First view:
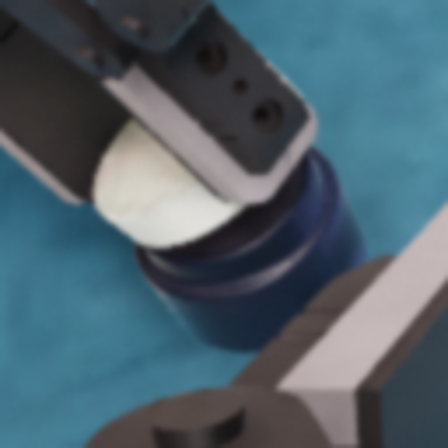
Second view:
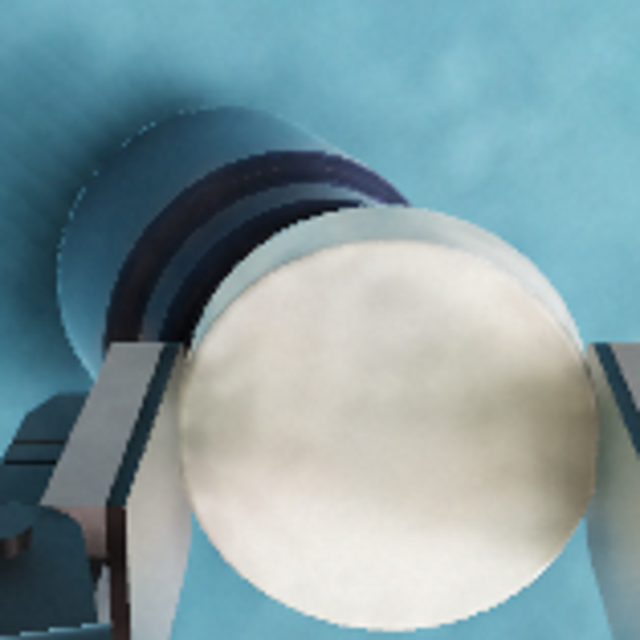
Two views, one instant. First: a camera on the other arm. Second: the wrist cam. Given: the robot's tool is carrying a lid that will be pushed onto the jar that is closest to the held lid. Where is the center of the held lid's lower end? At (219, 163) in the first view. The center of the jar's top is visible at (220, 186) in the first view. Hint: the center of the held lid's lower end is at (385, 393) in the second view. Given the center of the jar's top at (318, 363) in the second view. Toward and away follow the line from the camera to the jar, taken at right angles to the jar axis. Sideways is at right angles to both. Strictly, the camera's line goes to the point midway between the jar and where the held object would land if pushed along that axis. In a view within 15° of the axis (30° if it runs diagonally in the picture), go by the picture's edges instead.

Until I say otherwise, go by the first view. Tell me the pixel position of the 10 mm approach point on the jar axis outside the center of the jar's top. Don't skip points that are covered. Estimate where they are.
(203, 159)
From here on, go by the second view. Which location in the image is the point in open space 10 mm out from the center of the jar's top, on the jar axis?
(357, 401)
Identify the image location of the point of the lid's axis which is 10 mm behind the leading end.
(386, 441)
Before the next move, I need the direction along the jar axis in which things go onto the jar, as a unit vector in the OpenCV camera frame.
[-0.37, -0.18, 0.91]
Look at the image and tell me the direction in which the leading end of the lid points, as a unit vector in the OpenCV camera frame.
[0.05, -0.23, 0.97]
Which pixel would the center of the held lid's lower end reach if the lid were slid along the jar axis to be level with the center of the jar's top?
(346, 357)
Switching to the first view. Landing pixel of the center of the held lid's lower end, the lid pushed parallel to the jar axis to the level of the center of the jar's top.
(235, 190)
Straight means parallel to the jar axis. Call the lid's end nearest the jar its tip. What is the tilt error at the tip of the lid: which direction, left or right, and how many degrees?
Right, 14.6°
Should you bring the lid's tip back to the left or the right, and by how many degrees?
The left, 14.6°
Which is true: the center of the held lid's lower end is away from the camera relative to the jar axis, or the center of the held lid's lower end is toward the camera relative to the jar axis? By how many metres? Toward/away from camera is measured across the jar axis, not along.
Toward, 0.003 m
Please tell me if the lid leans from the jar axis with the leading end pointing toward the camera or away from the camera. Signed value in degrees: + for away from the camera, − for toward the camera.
-20.0
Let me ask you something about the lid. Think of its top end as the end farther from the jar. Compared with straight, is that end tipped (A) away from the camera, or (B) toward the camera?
A
